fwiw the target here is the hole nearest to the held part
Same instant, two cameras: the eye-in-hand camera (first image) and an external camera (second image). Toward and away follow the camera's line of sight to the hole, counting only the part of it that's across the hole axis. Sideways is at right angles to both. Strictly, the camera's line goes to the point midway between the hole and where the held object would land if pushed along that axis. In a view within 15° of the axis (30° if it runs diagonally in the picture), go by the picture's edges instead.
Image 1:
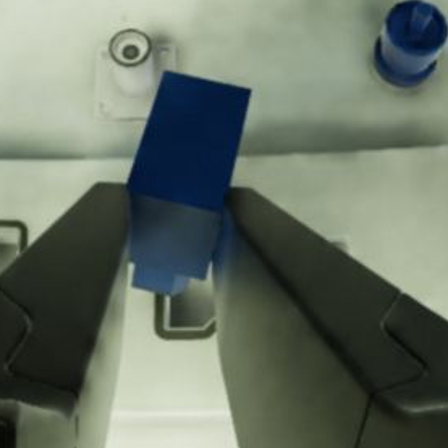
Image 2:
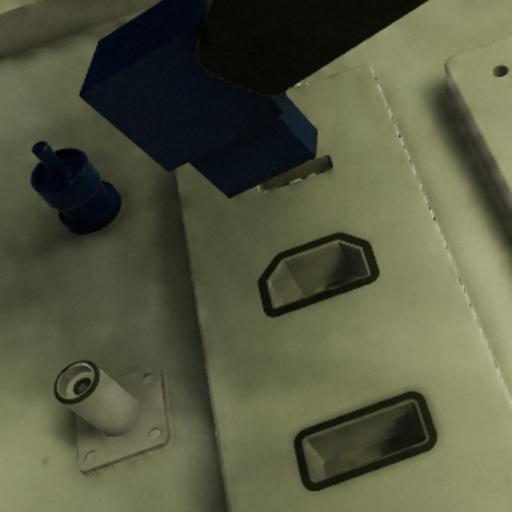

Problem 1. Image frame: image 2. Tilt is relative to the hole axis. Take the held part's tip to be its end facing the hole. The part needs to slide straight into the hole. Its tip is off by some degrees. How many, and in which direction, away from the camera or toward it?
11 degrees, toward the camera.
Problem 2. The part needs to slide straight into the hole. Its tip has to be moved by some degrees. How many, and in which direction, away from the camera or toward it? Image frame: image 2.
11 degrees, away from the camera.
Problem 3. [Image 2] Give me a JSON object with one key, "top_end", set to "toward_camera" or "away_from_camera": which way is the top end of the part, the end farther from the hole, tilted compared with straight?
{"top_end": "away_from_camera"}
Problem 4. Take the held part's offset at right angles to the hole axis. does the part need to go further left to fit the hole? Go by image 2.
yes
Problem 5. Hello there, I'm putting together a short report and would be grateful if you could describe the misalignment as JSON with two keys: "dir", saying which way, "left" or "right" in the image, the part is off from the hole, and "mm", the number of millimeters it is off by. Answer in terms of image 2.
{"dir": "right", "mm": 1.9}
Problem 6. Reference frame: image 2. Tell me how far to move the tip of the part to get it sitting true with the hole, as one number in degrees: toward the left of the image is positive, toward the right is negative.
17°
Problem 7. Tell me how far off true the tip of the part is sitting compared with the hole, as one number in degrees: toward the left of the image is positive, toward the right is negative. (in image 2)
-17°
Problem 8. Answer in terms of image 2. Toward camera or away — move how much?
3.5 mm away from the camera.
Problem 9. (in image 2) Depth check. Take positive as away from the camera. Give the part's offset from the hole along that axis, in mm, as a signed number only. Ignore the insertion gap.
-3.5
